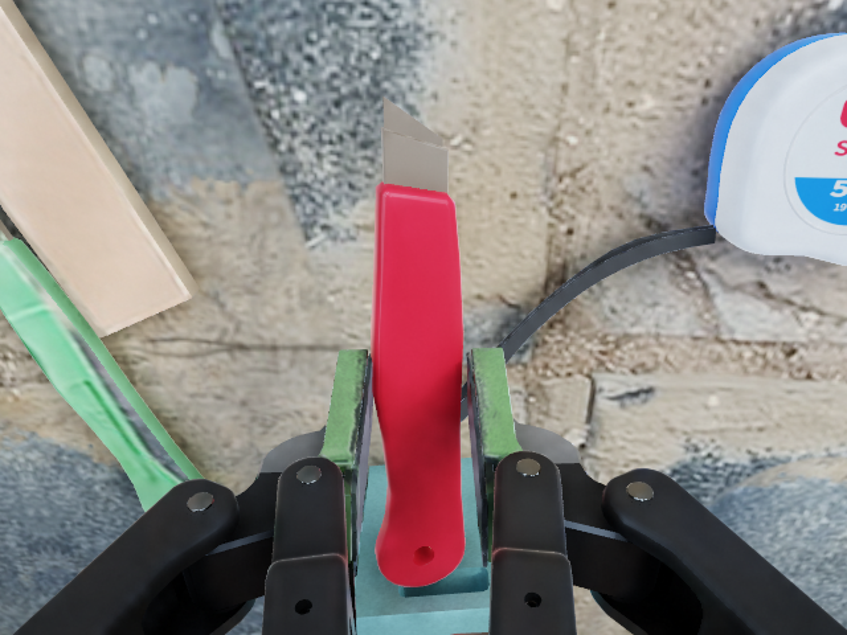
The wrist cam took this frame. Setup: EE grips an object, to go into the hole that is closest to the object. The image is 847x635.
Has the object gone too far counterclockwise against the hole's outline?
Yes

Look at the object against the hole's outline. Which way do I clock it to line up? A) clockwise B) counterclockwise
A

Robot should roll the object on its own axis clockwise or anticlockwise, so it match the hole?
clockwise

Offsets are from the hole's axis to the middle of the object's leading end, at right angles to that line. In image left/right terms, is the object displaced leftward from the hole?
Yes

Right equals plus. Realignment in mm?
6.6 mm

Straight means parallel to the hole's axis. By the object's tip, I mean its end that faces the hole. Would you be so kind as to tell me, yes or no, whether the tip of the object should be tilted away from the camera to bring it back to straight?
No

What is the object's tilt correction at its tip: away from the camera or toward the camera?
The tip needs 4° toward the camera.

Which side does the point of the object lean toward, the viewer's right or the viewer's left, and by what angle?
The viewer's left, 5°

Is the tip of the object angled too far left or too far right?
Too far left

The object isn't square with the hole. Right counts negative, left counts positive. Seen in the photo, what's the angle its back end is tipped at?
-5°

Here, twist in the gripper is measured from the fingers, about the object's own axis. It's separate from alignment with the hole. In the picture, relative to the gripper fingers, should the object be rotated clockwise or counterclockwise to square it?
It should be rotated clockwise.

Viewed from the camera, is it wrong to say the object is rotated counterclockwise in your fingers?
No

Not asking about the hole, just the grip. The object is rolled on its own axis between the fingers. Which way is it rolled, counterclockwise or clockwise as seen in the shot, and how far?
Counterclockwise, 13°
